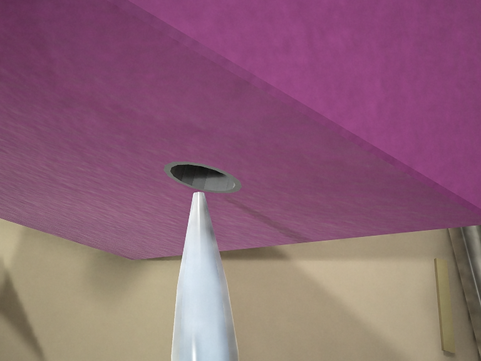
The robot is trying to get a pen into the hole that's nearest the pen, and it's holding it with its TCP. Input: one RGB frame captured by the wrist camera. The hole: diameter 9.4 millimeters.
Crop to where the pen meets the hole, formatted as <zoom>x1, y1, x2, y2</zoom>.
<zoom>70, 130, 290, 350</zoom>
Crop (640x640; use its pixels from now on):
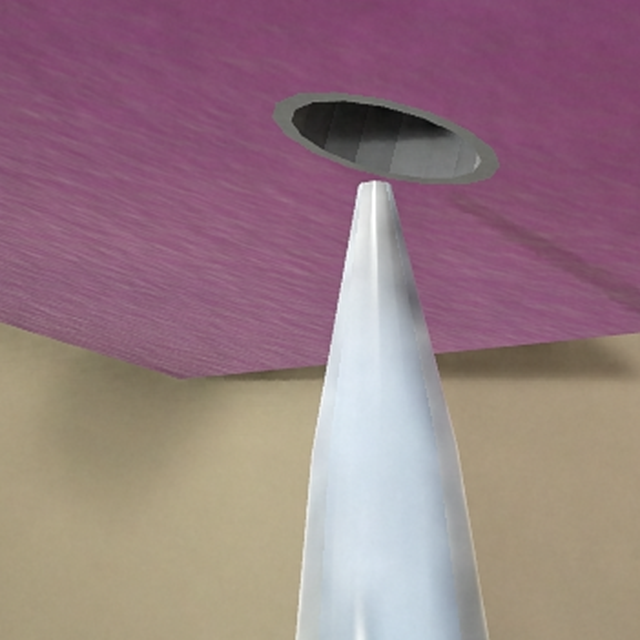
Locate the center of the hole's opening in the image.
x=385, y=141
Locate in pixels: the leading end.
x=374, y=185
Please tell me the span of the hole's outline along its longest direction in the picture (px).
192 px
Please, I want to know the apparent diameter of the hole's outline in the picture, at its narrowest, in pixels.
62 px
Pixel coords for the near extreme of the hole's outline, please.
x=394, y=108
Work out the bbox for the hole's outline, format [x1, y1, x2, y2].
[292, 100, 478, 177]
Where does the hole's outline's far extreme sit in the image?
x=378, y=170
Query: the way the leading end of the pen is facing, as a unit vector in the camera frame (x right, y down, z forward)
[-0.06, -0.95, 0.30]
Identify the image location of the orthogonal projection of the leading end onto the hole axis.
x=377, y=173
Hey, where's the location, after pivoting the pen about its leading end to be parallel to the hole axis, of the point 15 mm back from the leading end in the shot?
x=298, y=485
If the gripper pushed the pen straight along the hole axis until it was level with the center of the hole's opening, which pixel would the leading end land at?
x=382, y=154
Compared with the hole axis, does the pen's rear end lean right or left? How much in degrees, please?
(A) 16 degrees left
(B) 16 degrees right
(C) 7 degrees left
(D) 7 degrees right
B
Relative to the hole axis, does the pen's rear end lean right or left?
Right
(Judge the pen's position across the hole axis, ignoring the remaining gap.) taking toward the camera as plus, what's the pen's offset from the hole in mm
-2.1 mm
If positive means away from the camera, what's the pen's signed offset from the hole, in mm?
+2.1 mm
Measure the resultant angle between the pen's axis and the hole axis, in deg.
16 degrees
